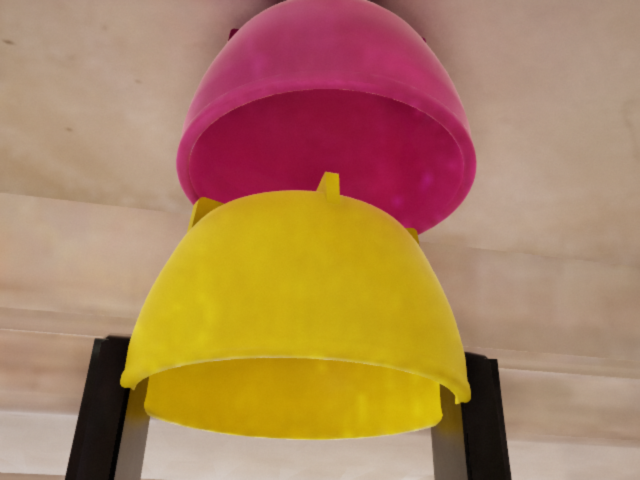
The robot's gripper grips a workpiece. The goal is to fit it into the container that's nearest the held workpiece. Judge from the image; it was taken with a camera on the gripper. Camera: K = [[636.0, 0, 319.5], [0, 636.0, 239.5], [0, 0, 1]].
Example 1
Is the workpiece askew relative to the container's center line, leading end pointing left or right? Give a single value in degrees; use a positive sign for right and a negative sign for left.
1

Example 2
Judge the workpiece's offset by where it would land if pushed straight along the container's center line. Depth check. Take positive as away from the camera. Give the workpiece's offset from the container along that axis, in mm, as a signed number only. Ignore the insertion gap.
+4

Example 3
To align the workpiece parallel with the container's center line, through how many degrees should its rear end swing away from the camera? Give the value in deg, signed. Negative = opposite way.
-1

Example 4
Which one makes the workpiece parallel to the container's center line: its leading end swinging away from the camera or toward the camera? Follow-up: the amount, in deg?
Away, 1 deg
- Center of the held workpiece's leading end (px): (302, 231)
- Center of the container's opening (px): (325, 184)
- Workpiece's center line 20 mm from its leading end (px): (298, 327)
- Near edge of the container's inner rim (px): (329, 89)
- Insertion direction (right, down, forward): [0.01, -0.87, 0.49]
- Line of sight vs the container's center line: 55 deg
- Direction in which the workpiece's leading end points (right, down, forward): [0.02, -0.88, 0.47]
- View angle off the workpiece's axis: 61 deg
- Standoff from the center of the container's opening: 9 mm
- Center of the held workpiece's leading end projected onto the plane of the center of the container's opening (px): (303, 194)
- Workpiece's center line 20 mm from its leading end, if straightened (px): (300, 326)
